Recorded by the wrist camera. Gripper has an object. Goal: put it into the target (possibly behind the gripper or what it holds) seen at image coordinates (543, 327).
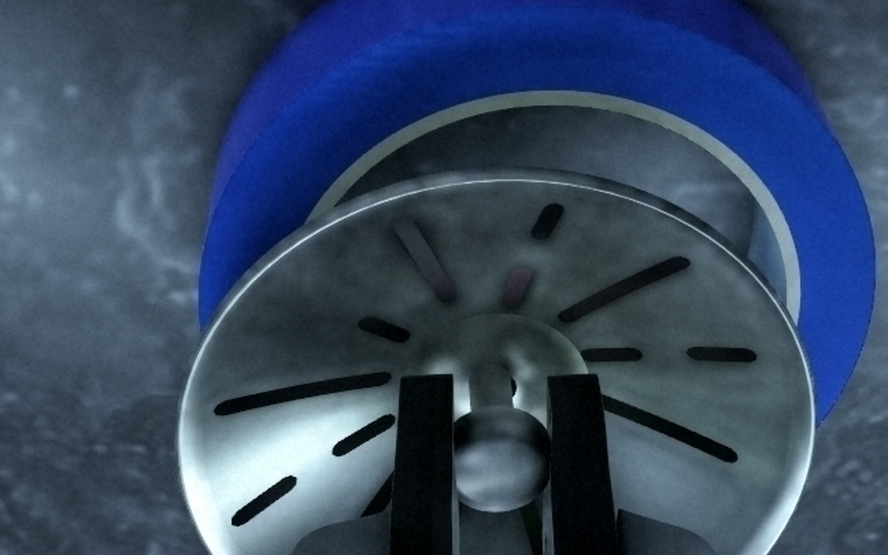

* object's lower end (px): [496, 386]
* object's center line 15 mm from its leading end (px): [502, 450]
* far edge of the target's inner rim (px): [562, 505]
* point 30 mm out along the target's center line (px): [562, 456]
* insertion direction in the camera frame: [-0.09, -0.62, 0.78]
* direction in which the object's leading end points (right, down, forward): [-0.09, -0.56, 0.82]
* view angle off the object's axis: 35.0°
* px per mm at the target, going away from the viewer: 5.2
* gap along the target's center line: 17.2 mm
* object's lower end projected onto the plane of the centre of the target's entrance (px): [489, 316]
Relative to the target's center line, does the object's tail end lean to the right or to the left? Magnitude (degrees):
left, 0.1°
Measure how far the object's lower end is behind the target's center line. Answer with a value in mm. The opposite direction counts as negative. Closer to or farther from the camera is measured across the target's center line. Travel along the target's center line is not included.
-3.4
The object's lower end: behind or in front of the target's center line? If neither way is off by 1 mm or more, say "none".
in front
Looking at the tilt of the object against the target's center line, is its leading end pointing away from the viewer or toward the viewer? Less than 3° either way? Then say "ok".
away
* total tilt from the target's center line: 3.9°
